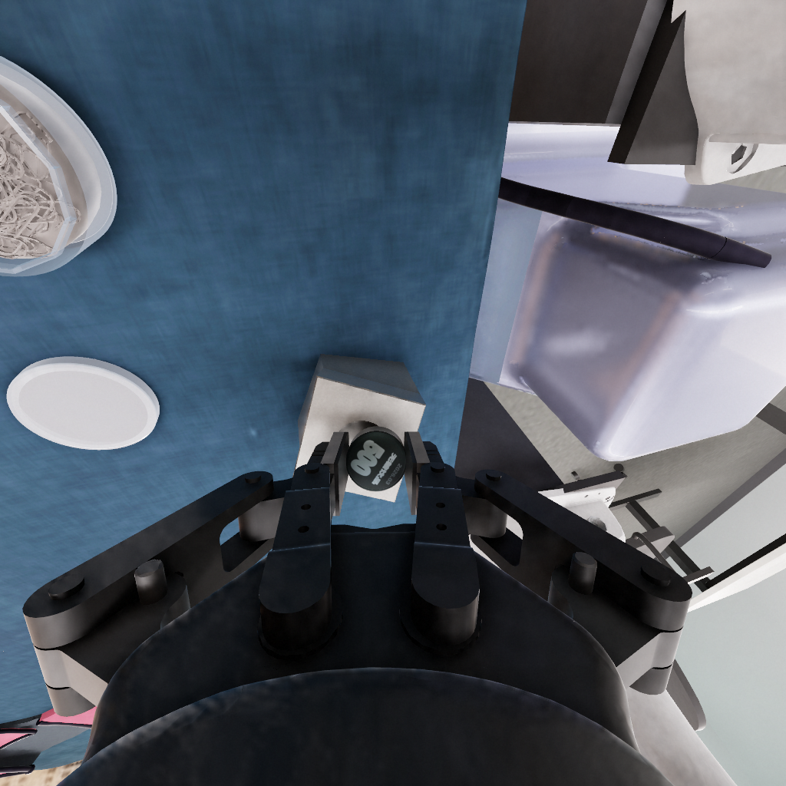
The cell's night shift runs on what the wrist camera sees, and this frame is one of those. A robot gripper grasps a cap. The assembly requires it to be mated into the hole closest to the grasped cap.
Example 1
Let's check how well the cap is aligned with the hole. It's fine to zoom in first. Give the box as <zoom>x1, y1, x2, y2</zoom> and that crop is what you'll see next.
<zoom>320, 390, 470, 540</zoom>
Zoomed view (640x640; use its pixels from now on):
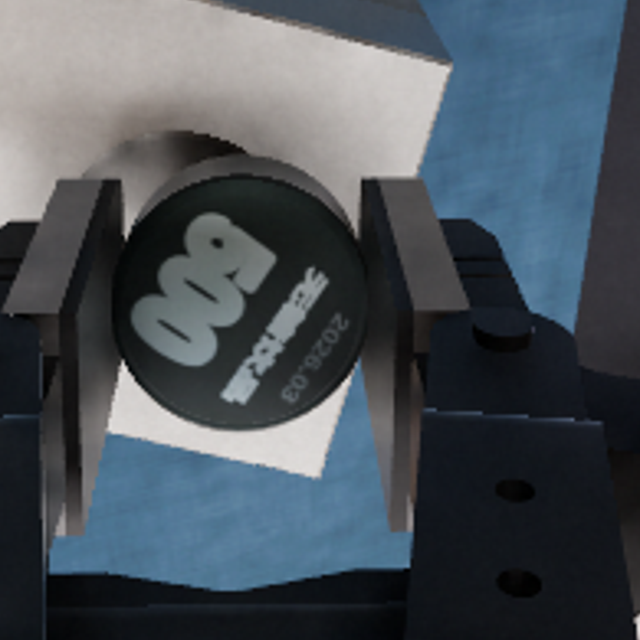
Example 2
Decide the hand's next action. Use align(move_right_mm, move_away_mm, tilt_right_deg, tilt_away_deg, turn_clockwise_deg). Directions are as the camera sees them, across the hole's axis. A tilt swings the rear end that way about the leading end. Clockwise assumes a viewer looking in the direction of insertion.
align(-7.8, 0.3, 2, 11, 0)
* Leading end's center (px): [242, 272]
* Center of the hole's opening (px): [177, 242]
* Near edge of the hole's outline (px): [178, 130]
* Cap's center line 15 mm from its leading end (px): [241, 305]
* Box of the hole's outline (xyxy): [59, 131, 294, 348]
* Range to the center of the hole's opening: 17.5 cm
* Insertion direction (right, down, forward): [-0.06, -0.24, 0.97]
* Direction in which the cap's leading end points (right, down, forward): [-0.04, -0.05, 1.00]
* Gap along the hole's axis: 9.4 mm
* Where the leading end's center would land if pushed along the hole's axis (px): [241, 240]
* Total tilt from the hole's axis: 11 degrees
